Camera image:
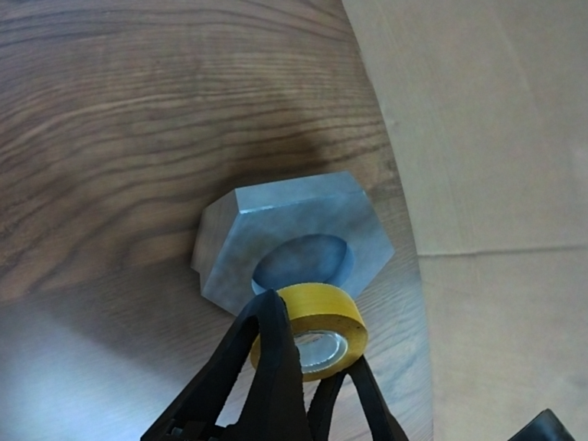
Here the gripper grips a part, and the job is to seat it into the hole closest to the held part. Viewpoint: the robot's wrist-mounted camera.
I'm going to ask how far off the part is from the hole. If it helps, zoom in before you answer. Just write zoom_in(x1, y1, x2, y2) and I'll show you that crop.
zoom_in(150, 160, 400, 410)
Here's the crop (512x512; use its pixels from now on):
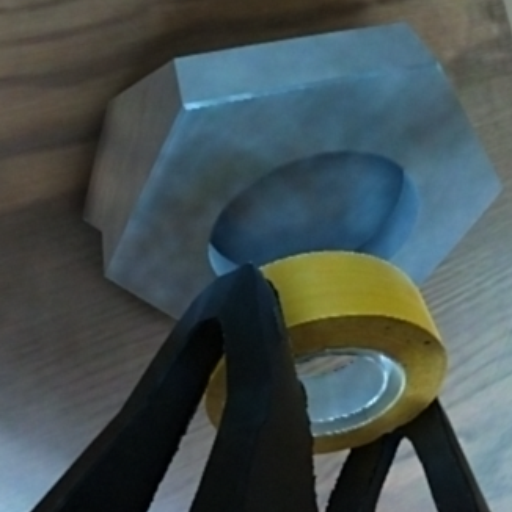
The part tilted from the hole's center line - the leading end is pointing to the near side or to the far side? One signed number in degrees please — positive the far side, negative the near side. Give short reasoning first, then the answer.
If it were straight, the part would be seen about 60° from end-on
It's seen about 51° from end-on
Its back end leans 60 - 51 = 9° to the near side, so its leading end points to the far side
So: 9
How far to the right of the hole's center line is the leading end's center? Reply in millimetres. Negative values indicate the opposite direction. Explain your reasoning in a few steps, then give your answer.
Leading end at [313, 333], hole at [317, 235]
Gap along the axis ≈ 29.9 mm
Pushed straight in, it lands at [283, 243]
Its miss has a component of 35.1 px left
Scale that way ≈ 3.67 px/mm
Offset = 35.1 / 3.67 = 9.6 mm
So: -9.6
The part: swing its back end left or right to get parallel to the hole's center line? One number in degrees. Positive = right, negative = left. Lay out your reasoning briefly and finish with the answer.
Leading end at [313, 333]
10 mm back along its center line: [321, 365]
If it were straight, that would be at [325, 368]
The difference has a component of 2.5 px left
At about 4.33 px/mm, that's 2.5 / 4.33 = 0.6 mm
Its back end leans asin(0.6 / 10) = 3° that way, so its leading end points right
So: 3
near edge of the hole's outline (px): [293, 160]
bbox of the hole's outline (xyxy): [208, 150, 418, 300]
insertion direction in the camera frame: [-0.26, -0.60, 0.75]
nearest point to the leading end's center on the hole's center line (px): [351, 323]
